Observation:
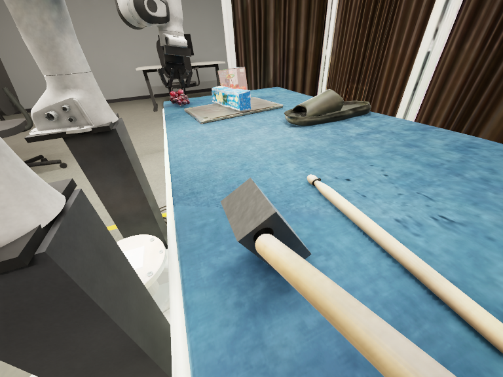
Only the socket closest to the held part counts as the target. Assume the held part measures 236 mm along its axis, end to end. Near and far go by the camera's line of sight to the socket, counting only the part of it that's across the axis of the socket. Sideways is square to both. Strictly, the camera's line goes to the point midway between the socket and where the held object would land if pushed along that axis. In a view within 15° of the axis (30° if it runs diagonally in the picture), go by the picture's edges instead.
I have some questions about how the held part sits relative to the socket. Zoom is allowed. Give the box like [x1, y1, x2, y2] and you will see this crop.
[190, 180, 330, 320]
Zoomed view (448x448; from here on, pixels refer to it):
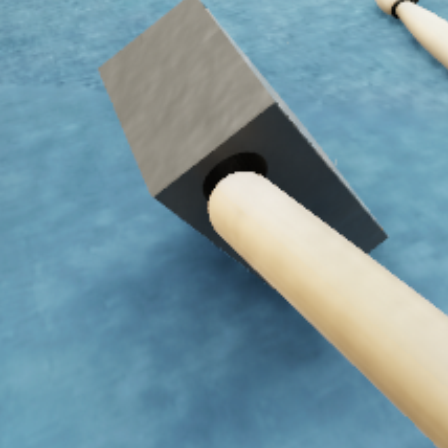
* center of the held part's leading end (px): (229, 195)
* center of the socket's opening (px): (235, 179)
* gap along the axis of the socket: 6 mm
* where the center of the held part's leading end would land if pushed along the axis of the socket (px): (218, 175)
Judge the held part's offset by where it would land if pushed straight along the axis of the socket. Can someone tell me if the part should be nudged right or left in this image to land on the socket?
It should be nudged right.
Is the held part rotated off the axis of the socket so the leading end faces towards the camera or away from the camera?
away
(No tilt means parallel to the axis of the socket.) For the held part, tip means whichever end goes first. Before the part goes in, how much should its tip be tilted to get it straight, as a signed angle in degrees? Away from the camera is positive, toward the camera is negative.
-8.3°
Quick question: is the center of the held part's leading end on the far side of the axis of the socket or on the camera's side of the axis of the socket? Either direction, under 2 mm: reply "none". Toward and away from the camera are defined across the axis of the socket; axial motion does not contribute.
camera's side
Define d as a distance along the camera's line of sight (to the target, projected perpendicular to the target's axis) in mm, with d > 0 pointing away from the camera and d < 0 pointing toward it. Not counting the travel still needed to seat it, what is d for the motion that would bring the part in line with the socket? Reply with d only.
4
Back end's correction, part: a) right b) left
b
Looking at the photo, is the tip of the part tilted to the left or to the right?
To the left.
